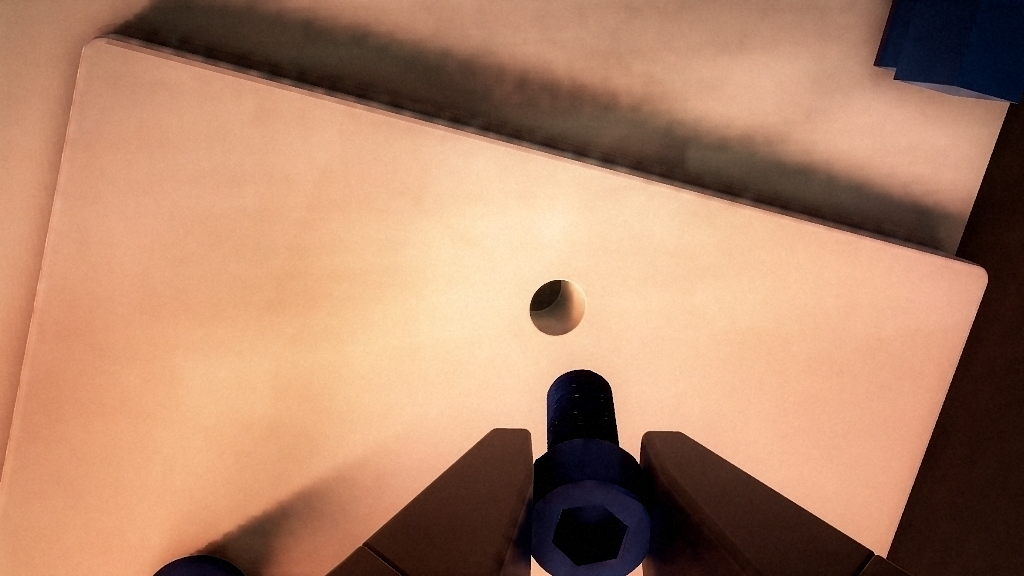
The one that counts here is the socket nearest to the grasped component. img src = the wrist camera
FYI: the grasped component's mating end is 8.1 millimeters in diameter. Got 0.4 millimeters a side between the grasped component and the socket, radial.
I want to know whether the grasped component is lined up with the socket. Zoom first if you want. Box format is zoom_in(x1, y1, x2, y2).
zoom_in(390, 190, 760, 560)
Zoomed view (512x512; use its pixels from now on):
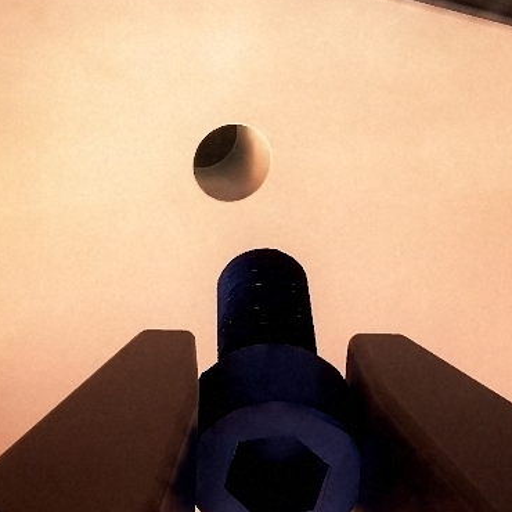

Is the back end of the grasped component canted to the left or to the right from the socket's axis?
Left

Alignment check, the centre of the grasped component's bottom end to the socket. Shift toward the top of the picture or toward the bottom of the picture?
Up

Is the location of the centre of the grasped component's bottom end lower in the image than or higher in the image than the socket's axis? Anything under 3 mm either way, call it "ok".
ok

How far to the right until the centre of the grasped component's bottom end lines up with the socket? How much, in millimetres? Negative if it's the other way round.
7.5

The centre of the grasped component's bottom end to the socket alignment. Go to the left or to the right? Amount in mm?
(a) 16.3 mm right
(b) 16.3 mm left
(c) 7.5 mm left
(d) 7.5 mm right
d

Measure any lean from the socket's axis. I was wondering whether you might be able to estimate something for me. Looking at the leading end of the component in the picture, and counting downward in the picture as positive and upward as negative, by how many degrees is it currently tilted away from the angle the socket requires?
-7°

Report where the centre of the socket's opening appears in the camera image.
(232, 163)

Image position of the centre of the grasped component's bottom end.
(262, 285)

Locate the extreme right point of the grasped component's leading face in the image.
(308, 287)

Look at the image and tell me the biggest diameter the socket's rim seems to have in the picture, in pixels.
79 px

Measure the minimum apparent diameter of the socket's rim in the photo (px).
73 px

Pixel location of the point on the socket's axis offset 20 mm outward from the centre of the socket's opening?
(286, 216)

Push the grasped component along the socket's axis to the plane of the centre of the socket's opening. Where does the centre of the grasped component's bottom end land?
(168, 172)
